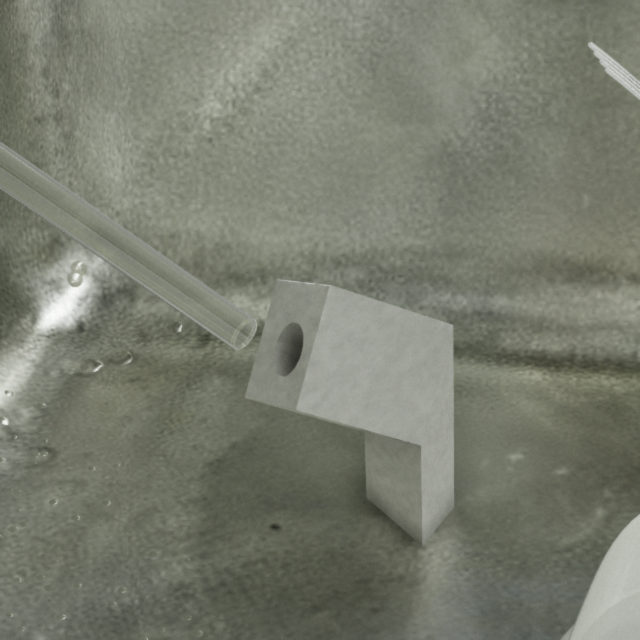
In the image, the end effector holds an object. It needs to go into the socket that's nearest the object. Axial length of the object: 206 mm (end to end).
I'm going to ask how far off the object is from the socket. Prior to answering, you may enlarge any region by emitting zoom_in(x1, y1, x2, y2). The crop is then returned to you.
zoom_in(100, 210, 390, 500)
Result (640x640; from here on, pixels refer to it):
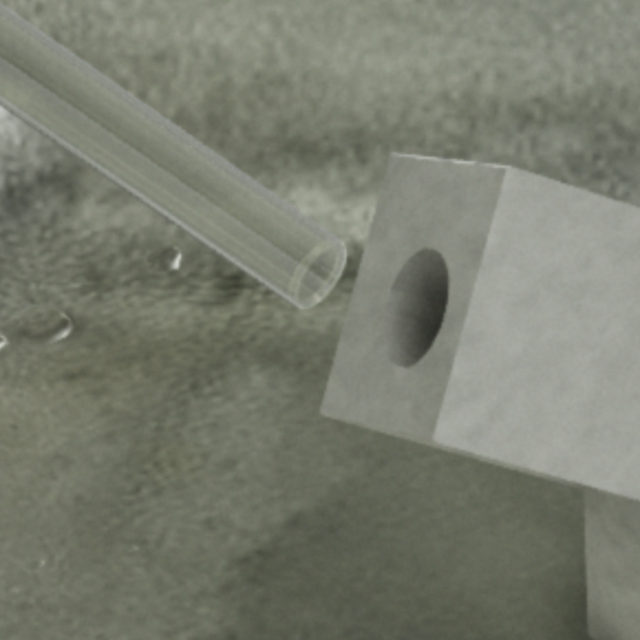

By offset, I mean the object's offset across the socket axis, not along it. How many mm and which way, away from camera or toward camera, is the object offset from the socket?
5.0 mm toward the camera.

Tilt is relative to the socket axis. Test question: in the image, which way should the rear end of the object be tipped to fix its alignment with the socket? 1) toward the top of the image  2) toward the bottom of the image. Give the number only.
2

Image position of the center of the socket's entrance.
(415, 307)

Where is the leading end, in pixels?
(320, 275)

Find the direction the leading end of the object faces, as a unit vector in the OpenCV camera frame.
[0.72, 0.51, 0.46]

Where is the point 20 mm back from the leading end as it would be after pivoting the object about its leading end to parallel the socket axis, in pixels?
(179, 233)

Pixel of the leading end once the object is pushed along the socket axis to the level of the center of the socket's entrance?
(434, 310)
